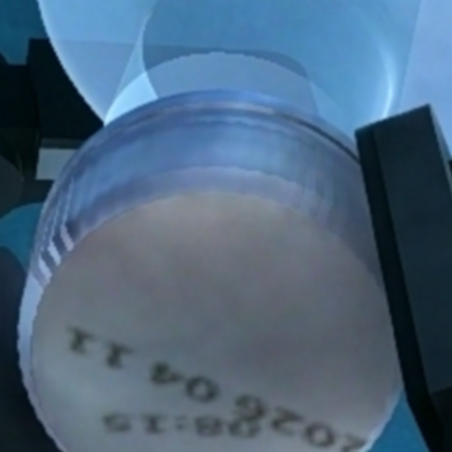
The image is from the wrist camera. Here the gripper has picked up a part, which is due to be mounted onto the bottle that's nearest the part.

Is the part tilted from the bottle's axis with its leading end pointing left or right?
Left
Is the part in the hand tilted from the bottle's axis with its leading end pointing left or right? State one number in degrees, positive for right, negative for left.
-5.1
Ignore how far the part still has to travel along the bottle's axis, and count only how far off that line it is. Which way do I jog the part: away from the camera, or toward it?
toward
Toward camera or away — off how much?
3.7 mm away from the camera.
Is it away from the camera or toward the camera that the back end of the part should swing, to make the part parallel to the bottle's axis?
Away
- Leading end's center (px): (222, 262)
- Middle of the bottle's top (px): (233, 169)
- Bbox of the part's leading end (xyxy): [35, 88, 406, 426]
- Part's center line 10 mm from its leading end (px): (217, 312)
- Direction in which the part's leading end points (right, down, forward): [-0.06, -0.34, 0.94]
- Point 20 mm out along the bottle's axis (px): (187, 305)
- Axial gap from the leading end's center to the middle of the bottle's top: 8.7 mm
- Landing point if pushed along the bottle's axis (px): (240, 205)
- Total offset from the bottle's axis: 4.1 mm
